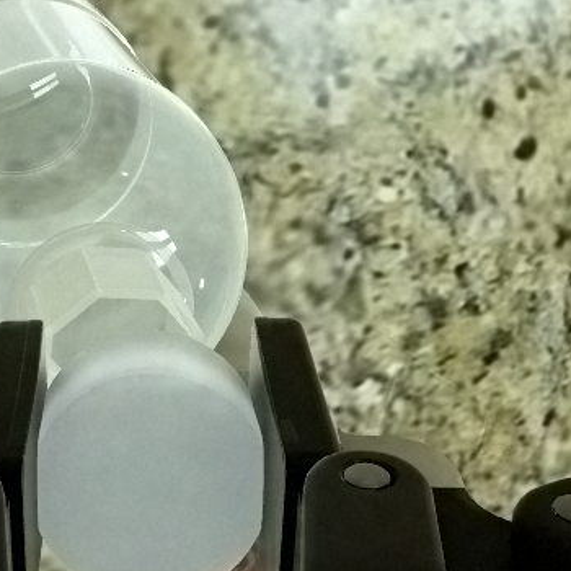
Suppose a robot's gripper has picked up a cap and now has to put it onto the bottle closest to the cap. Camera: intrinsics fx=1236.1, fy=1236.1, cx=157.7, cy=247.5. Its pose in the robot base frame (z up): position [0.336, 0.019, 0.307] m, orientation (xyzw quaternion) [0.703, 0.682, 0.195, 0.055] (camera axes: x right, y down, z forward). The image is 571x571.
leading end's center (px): (147, 438)
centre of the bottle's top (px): (121, 365)
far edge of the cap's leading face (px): (184, 537)
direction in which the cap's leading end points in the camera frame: [-0.03, -0.18, 0.98]
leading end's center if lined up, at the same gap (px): (134, 397)
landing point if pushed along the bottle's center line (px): (134, 404)
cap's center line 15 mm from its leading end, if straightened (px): (171, 499)
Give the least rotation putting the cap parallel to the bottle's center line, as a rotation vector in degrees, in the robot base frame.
[-10, 10, 0]
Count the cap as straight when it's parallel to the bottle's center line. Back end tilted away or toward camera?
toward
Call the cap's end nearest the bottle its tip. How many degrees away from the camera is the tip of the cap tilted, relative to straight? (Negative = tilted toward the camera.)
13.1°
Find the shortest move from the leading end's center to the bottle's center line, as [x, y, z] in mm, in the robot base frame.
[-6.0, -1.7, 0.0]
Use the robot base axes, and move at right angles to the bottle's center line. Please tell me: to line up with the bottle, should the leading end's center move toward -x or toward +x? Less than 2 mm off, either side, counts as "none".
-x
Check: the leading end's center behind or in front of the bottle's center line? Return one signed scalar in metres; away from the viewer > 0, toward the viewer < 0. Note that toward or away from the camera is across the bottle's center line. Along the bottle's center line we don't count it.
+0.0063
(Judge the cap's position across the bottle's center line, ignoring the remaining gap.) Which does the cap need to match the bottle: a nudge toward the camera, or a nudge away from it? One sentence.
It needs a nudge toward the camera.
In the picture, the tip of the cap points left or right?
right
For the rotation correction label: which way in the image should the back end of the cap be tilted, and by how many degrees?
Right, 5.8°
